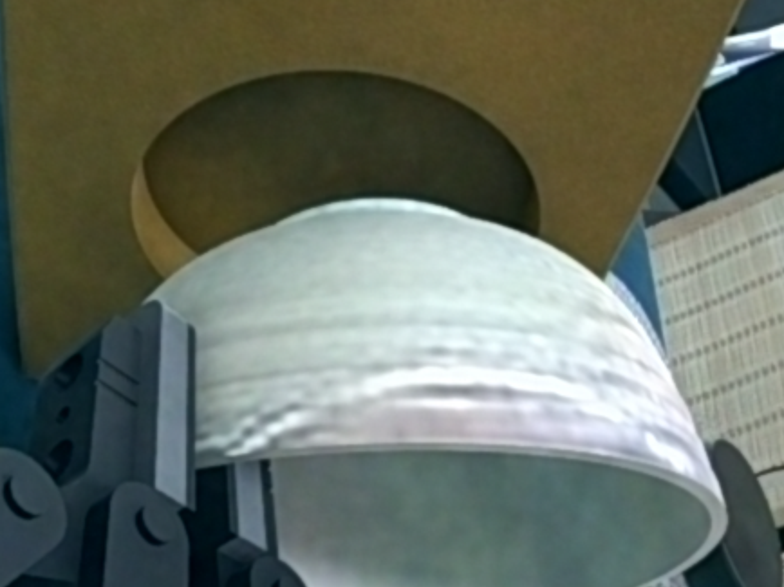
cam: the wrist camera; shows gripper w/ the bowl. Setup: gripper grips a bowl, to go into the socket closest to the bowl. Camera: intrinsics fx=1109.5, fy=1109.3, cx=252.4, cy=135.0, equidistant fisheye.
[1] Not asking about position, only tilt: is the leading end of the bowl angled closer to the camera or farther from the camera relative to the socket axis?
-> closer
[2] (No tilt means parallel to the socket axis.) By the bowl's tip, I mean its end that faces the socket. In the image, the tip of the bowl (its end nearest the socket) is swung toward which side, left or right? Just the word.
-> left
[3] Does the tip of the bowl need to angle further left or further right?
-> Further right
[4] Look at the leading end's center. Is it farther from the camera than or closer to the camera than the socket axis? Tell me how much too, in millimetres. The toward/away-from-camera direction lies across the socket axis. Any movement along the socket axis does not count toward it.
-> closer, 1.5 mm
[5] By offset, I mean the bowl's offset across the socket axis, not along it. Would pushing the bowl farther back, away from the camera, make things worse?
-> No
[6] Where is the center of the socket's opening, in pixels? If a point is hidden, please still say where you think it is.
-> (334, 227)
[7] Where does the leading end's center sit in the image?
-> (373, 270)
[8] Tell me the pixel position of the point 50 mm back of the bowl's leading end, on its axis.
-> (378, 513)
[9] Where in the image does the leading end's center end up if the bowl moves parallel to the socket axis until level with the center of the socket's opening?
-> (374, 224)
